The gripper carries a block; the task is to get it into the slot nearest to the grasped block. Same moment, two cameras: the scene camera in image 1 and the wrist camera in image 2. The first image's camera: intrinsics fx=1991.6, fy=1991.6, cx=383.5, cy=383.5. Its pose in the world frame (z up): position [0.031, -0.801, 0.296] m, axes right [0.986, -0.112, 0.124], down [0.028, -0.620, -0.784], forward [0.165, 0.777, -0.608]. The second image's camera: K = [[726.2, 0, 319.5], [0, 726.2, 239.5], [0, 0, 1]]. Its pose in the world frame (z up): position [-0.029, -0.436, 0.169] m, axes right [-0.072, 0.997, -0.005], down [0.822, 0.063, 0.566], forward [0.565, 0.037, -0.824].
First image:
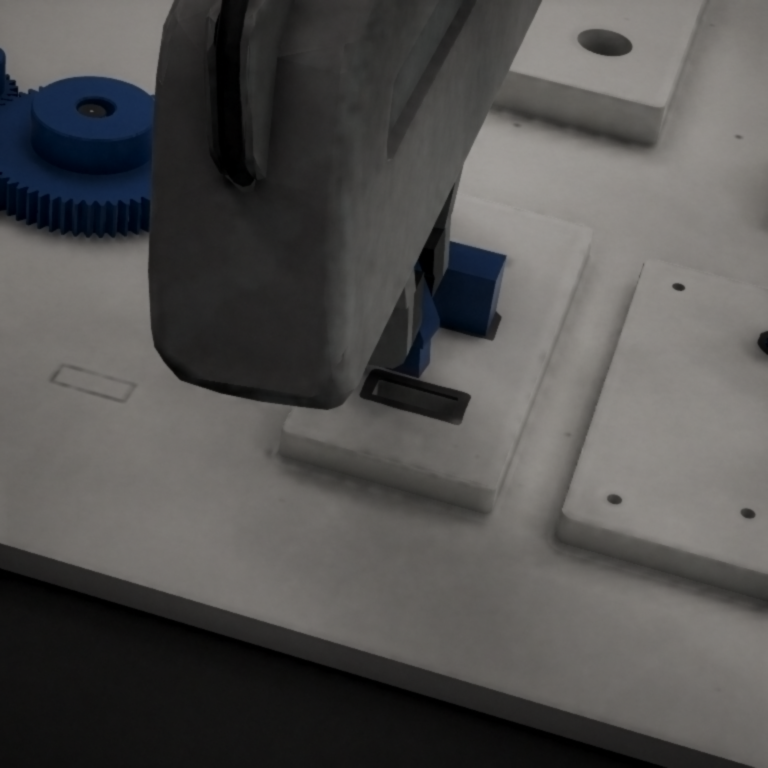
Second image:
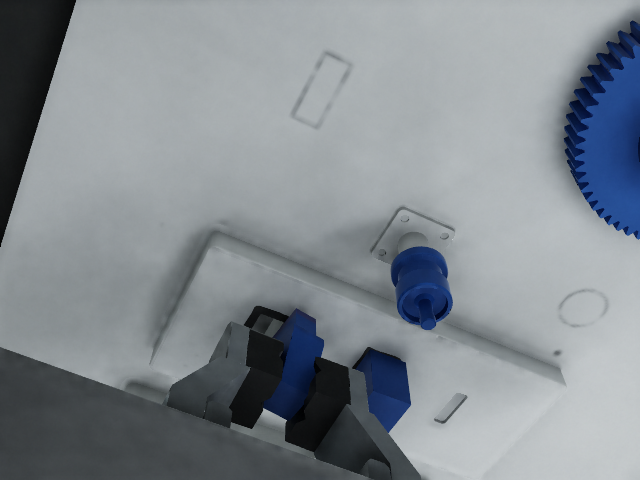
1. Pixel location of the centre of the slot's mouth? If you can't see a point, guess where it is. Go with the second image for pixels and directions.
(258, 340)
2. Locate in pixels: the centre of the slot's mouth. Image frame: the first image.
(415, 396)
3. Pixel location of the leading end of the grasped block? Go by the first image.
(387, 359)
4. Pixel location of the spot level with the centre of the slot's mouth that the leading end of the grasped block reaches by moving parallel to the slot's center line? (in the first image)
(385, 373)
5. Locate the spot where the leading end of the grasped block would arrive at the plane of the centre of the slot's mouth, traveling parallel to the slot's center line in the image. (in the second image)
(287, 326)
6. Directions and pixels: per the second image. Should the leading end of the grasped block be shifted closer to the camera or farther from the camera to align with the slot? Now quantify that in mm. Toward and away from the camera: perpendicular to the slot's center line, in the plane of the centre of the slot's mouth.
farther, 6.3 mm
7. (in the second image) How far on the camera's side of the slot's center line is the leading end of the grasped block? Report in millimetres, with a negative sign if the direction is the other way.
+6.3
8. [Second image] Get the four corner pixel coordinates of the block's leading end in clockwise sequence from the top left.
(296, 307), (316, 319), (278, 363), (259, 353)
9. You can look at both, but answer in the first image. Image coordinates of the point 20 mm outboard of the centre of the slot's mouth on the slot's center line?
(426, 327)
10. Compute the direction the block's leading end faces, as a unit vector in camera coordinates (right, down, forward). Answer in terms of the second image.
[-0.01, -0.48, 0.87]
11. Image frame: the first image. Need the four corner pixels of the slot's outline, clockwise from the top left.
(379, 375), (459, 398), (451, 416), (370, 394)
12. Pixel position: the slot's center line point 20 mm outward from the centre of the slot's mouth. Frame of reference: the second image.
(253, 392)
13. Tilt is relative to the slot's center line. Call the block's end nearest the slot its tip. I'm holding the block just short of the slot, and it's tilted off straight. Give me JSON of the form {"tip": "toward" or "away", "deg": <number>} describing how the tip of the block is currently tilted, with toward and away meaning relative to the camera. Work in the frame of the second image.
{"tip": "away", "deg": 6}
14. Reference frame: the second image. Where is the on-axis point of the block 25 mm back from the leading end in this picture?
(284, 396)
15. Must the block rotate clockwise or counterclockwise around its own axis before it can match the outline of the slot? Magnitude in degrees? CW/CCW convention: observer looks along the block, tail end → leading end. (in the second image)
counterclockwise, 8°
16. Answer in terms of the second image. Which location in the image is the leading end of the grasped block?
(287, 336)
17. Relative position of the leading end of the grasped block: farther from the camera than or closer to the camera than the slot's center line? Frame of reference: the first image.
farther
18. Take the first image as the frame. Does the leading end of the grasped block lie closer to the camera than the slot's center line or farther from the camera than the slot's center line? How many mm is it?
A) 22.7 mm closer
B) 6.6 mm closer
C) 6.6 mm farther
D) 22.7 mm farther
C
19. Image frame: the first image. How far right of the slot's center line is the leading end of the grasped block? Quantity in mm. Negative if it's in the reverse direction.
-7.7
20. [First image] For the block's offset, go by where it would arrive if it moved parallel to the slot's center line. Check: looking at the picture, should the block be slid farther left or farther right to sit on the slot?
Farther right
